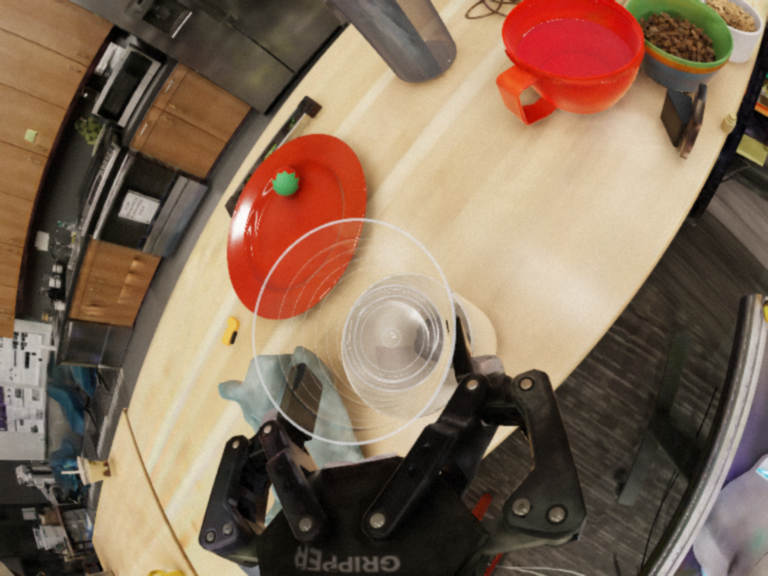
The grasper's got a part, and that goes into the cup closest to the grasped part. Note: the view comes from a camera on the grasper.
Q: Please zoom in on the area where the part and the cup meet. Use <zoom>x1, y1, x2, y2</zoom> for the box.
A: <zoom>260, 200, 550, 490</zoom>
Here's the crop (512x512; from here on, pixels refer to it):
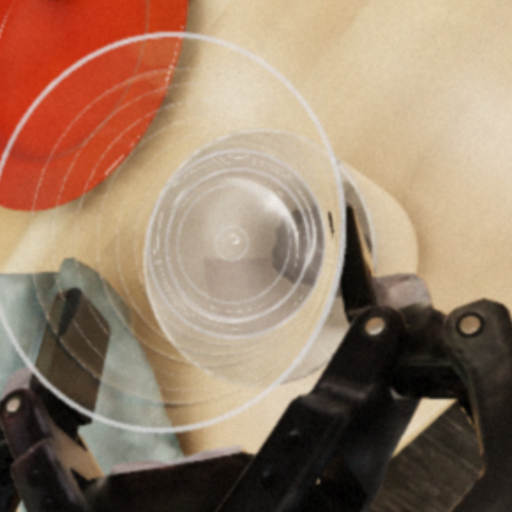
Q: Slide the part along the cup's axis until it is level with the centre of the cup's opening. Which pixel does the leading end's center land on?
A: (267, 245)
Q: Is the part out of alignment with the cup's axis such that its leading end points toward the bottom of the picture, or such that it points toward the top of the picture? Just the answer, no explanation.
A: Down
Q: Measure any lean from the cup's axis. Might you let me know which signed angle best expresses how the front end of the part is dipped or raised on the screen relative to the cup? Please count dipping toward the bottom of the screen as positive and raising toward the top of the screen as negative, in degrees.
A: +2°
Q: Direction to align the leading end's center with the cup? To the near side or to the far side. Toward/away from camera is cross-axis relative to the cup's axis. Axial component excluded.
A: Far side
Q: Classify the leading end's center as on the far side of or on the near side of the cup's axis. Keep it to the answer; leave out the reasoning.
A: Near side
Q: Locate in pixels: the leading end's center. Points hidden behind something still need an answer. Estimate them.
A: (235, 244)
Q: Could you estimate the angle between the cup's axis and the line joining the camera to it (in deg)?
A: 27
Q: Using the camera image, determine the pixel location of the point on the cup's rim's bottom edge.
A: (246, 382)
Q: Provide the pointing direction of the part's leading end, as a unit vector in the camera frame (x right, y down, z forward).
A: [0.37, 0.19, 0.91]
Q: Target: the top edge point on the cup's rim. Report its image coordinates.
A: (250, 131)
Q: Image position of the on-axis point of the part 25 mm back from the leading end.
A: (206, 239)
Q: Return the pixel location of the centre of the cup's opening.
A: (248, 257)
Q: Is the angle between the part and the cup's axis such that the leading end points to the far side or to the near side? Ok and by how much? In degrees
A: 8° to the far side
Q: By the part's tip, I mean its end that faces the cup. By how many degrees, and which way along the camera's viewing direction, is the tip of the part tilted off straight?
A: 8° away from the camera
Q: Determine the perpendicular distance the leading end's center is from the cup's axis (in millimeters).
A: 8.7
